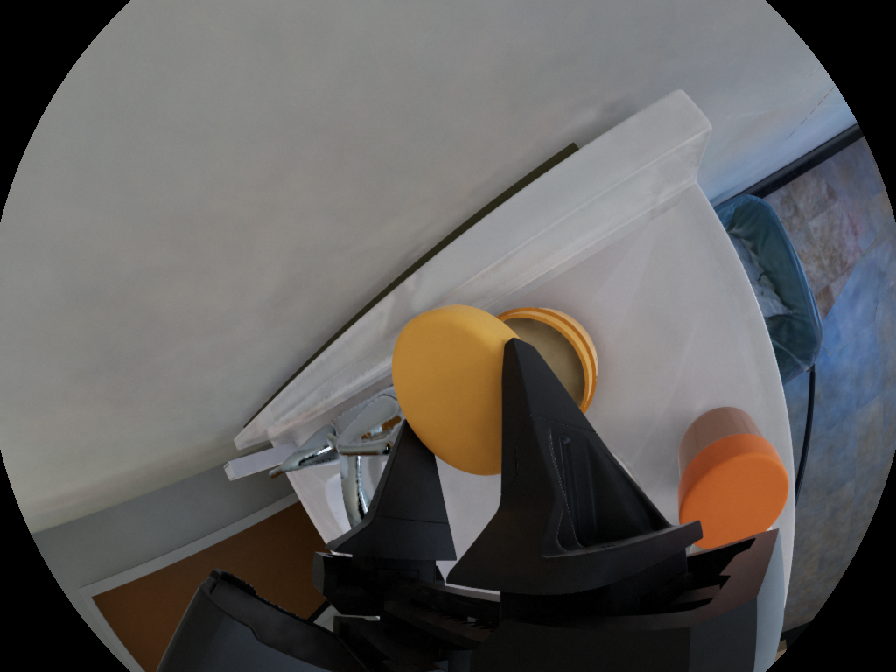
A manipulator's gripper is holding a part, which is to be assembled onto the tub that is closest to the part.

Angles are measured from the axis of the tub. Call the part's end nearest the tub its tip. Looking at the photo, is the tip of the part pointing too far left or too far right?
It's pointing too far right.
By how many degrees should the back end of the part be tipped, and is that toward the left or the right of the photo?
7°, toward the right.
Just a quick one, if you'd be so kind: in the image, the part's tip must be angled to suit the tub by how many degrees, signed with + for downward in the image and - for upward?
+7°
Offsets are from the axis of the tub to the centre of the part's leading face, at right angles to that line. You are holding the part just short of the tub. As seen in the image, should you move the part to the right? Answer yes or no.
Yes
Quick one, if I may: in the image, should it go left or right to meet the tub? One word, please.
right
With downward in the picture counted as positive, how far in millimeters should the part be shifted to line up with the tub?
+4 mm
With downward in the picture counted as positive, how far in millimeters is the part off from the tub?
-4 mm
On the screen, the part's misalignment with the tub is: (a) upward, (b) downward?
(a) upward
